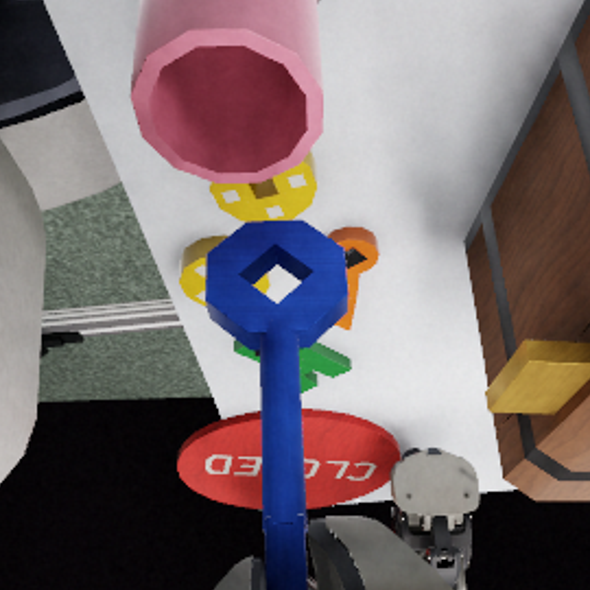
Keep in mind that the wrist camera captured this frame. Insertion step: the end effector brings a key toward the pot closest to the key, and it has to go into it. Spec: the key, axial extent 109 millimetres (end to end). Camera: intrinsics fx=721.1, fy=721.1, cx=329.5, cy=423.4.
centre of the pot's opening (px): (229, 115)
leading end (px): (275, 230)
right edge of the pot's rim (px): (308, 118)
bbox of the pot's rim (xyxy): [148, 44, 307, 173]
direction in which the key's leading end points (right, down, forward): [-0.06, -0.88, 0.46]
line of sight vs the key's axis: 47 degrees
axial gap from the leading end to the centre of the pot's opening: 21 mm
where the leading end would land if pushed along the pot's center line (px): (274, 170)
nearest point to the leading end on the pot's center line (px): (228, 179)
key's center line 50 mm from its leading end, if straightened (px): (279, 403)
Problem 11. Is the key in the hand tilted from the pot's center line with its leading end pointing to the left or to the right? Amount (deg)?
0 degrees
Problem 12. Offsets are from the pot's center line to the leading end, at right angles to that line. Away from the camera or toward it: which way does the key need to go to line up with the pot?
toward
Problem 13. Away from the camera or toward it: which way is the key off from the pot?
away
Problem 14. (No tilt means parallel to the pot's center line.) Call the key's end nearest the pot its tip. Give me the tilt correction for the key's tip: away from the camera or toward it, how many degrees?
Toward the camera, 2°
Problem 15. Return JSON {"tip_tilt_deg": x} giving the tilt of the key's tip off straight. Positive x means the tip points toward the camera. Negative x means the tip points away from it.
{"tip_tilt_deg": -2}
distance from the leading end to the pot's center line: 21 mm
